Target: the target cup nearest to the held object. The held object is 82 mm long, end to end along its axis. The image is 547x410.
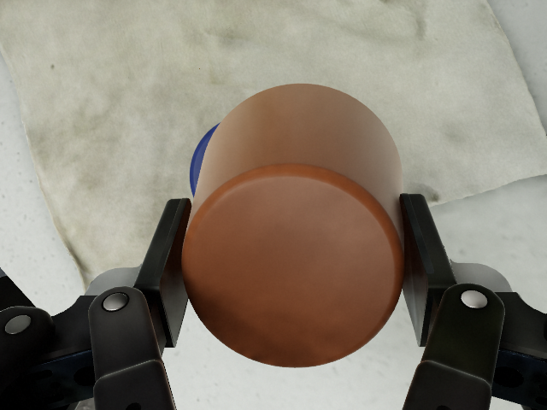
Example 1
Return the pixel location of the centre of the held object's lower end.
[300, 184]
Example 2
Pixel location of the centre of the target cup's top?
[249, 175]
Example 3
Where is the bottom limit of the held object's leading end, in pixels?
[301, 275]
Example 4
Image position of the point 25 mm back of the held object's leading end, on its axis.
[298, 203]
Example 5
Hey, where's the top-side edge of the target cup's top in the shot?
[249, 114]
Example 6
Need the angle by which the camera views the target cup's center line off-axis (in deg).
8
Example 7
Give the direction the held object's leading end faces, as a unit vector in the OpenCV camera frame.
[0.08, -0.30, 0.95]
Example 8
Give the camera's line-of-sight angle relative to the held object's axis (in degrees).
15
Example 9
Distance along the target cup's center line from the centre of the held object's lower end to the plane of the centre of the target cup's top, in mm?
Unclear when looking along the axis: about 13 to 36 mm. A look from the side would settle it.
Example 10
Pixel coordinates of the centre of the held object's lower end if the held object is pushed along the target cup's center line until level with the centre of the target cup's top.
[301, 185]
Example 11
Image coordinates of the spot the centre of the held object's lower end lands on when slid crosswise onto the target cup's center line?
[243, 173]
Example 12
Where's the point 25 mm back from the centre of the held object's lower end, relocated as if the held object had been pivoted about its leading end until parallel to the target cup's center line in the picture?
[298, 182]
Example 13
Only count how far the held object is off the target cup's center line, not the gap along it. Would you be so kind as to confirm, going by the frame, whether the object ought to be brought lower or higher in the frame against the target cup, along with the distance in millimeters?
Higher, 4.7 mm
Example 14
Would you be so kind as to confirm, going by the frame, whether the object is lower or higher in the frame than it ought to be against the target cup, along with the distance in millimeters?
Lower, 4.7 mm
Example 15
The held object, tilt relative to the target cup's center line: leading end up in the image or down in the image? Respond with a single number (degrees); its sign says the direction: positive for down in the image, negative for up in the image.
-17
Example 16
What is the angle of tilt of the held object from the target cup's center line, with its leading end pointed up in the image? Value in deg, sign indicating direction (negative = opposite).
+17
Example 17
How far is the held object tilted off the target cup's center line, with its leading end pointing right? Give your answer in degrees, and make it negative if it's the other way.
0
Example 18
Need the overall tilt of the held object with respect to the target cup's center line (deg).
17
